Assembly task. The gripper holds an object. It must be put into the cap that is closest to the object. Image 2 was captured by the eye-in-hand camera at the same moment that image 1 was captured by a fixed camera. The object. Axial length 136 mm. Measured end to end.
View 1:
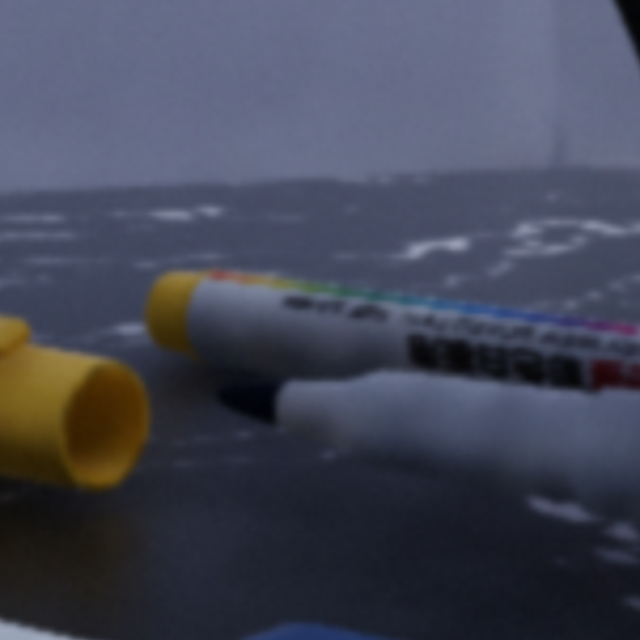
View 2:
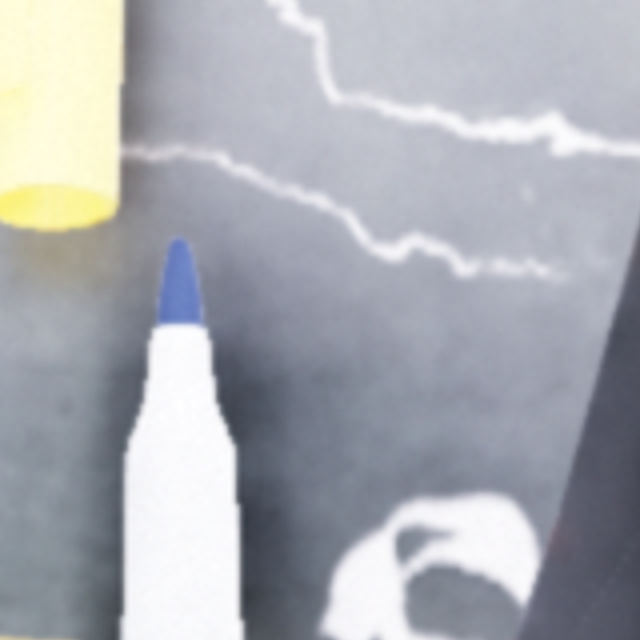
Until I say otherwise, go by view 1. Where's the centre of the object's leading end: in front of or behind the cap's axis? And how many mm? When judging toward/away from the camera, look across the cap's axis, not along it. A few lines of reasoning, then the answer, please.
View 1: leading end at (218, 395), cap at (106, 426)
View 2: leading end at (179, 237), cap at (49, 208)
Let g be the gap along the axis, d the offset away from view 1's camera, and s the offset downward in view 1
s ≈ -4.3 mm
In view 1 it looks 8.6 mm out along the axis: 0.76 g + 0.65 d + 0.01 s = 8.6
In view 2 it looks 10.1 mm across the axis (right is positive): 0.99 d - 0.15 s = 10.1
Solving: g = 3.2 mm, d = 9.6 mm
Answer: behind, 9.6 mm
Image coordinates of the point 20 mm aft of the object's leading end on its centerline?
(415, 424)
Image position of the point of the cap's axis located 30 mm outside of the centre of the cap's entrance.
(412, 485)
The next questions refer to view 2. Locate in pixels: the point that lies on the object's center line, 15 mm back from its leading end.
(180, 429)
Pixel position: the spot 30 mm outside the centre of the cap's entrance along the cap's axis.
(41, 590)
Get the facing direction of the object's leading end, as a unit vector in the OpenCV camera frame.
[0.02, -0.97, 0.24]
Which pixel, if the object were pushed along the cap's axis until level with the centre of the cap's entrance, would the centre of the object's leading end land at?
(179, 198)
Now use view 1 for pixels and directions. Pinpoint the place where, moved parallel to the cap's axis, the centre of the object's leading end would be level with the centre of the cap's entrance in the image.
(189, 389)
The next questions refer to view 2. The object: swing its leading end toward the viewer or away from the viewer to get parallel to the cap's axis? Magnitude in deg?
toward, 1 degree
